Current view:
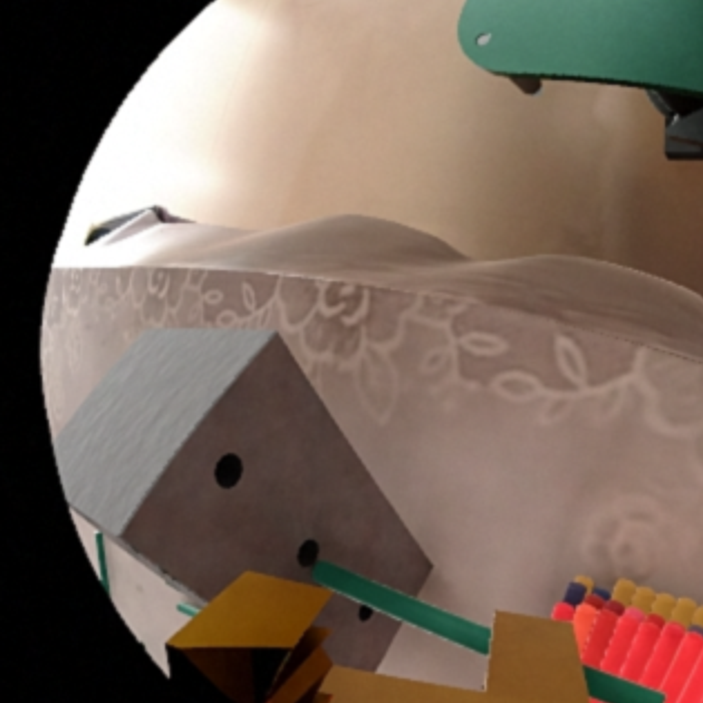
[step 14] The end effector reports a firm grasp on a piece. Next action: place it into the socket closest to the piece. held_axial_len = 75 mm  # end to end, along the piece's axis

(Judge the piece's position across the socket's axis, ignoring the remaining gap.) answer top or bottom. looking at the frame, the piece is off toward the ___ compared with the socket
bottom

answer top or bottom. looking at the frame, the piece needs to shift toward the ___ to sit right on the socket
top

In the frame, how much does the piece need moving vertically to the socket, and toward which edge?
2.5 mm, toward the top edge

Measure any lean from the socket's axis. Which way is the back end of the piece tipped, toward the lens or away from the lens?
Away from the lens

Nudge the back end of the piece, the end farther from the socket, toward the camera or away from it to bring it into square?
Toward the camera

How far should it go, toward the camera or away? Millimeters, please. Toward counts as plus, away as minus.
+2.8 mm

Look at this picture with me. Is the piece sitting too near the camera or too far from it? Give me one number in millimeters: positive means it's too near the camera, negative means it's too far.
-2.8 mm

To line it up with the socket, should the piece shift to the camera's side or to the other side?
the camera's side
